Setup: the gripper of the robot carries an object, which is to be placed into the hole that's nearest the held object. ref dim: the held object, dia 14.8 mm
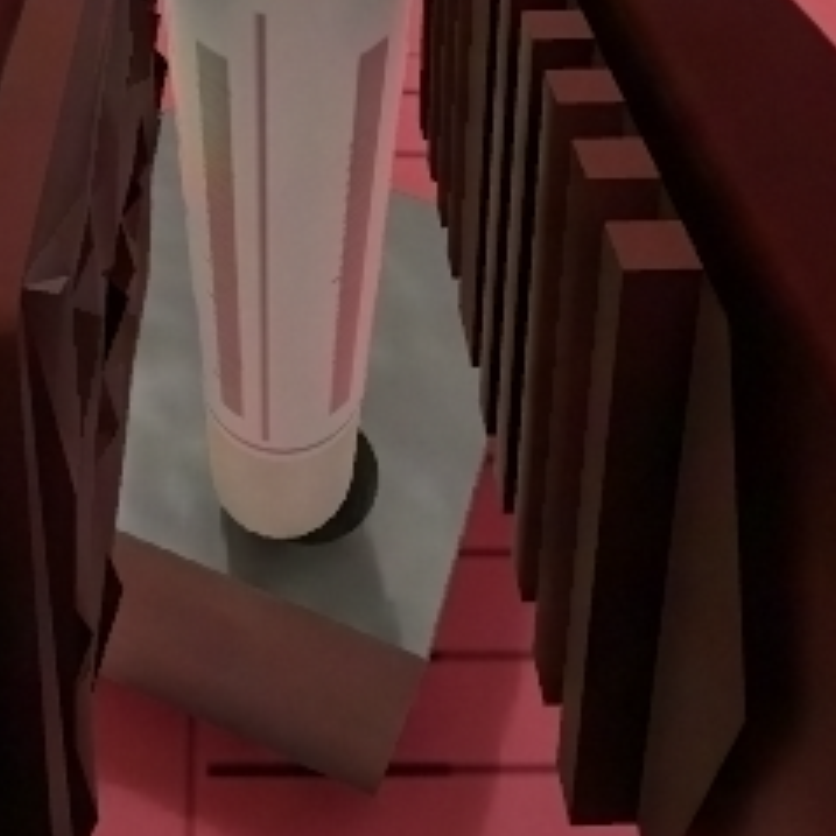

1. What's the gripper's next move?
Tilt the object's rear end 3° to the right and 8° further from the camera, pivoting on its lower end. Move the object 2.6 mm to the right and 2.2 mm further from the camera. Then push it straight in.

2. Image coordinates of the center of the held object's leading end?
[281, 466]

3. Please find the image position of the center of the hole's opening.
[306, 471]

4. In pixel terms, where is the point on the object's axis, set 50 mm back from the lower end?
[285, 249]

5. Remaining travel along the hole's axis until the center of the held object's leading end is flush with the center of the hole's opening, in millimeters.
4.5 mm

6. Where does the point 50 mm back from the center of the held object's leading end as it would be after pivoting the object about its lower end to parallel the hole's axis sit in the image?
[331, 176]

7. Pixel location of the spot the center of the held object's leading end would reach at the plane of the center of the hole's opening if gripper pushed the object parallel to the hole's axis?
[278, 485]

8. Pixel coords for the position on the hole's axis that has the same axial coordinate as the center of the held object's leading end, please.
[310, 451]

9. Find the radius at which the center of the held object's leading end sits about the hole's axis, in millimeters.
3.5 mm
